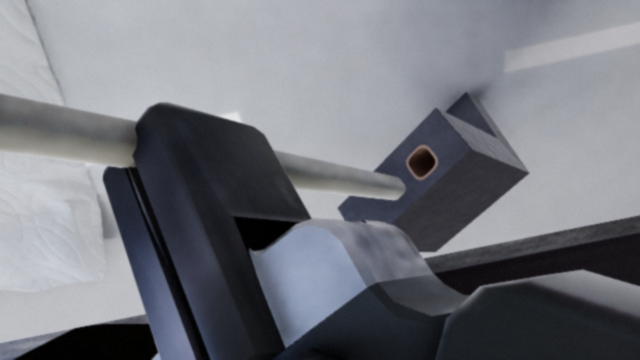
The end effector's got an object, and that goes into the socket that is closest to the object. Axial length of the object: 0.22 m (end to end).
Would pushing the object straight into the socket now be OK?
No. Swing the object's back end 6° further from the camera, pivoting on its leading end. Move the object 9.0 mm toward the top of the picture. Then push it straight in.
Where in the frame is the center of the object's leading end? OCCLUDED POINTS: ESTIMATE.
(396, 188)
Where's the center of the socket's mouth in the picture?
(421, 162)
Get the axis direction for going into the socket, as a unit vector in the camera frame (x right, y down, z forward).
[0.65, 0.12, 0.75]
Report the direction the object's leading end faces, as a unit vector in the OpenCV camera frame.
[0.57, 0.09, 0.81]
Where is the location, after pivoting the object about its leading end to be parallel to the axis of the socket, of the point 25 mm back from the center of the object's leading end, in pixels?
(340, 177)
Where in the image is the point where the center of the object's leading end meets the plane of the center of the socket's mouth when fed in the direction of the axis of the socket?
(413, 192)
